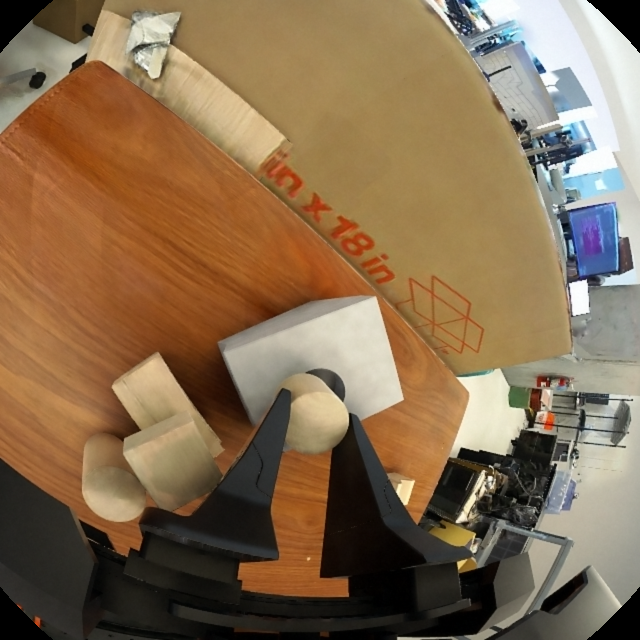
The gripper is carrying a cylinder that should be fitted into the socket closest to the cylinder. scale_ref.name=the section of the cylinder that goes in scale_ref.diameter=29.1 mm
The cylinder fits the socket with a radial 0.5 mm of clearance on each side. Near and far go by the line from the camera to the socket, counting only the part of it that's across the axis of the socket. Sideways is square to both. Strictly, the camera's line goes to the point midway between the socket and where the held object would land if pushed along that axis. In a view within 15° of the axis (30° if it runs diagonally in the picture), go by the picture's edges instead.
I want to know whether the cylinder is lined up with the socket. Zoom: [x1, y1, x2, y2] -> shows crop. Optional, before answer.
[200, 320, 360, 480]
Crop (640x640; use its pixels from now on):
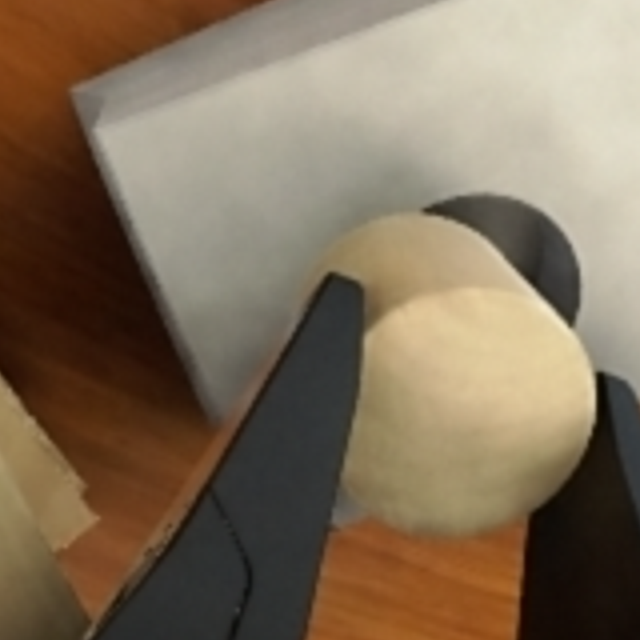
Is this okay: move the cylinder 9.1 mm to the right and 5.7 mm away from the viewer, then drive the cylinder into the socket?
Yes. It's already straight, so go ahead.
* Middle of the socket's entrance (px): (475, 300)
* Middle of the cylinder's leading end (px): (407, 321)
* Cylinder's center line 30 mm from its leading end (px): (466, 418)
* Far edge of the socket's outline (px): (524, 383)
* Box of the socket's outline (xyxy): [364, 194, 581, 399]
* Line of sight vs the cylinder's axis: 23 degrees
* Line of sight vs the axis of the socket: 24 degrees
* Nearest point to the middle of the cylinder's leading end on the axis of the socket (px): (489, 321)
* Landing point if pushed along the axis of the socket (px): (397, 300)
